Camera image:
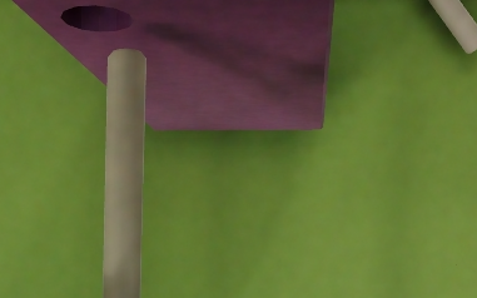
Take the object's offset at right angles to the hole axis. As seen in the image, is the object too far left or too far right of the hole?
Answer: Too far right
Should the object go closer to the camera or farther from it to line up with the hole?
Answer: Farther
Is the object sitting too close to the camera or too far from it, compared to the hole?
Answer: Too close
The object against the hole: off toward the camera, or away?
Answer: toward the camera
